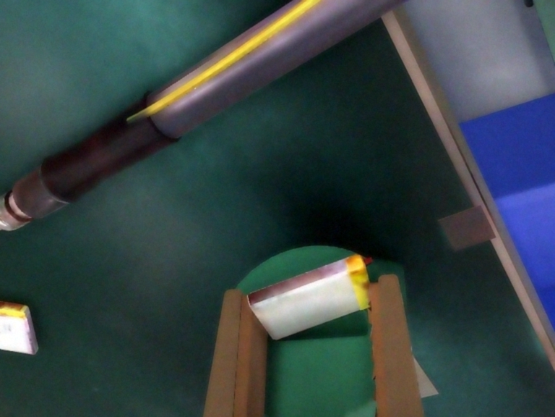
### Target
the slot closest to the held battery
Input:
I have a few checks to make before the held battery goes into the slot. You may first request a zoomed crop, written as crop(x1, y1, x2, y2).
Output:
crop(180, 157, 440, 417)
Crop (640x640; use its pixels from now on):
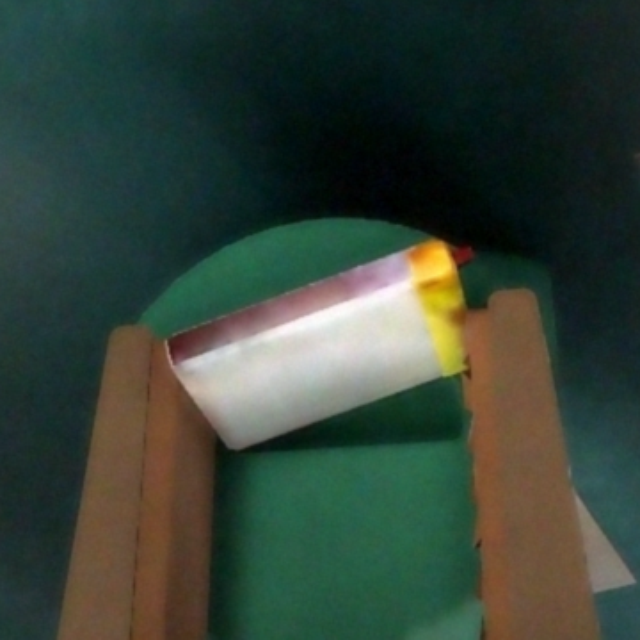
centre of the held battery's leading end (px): [351, 396]
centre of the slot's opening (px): [314, 414]
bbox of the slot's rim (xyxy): [173, 371, 462, 456]
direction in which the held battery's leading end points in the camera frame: [0.26, 0.59, 0.76]
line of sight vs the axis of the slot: 27.9 degrees
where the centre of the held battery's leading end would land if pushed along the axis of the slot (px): [352, 398]
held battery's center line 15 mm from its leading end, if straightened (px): [322, 326]

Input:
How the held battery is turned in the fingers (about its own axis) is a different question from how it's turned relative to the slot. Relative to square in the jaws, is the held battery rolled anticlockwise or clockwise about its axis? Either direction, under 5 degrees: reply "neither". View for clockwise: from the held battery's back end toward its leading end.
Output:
anticlockwise

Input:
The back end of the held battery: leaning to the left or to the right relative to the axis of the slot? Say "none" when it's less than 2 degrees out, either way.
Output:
none

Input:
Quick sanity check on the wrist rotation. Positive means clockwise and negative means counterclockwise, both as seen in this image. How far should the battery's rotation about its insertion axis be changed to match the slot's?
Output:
16.5°

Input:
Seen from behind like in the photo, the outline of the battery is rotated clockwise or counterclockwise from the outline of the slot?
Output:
counterclockwise
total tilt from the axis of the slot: 1.1 degrees
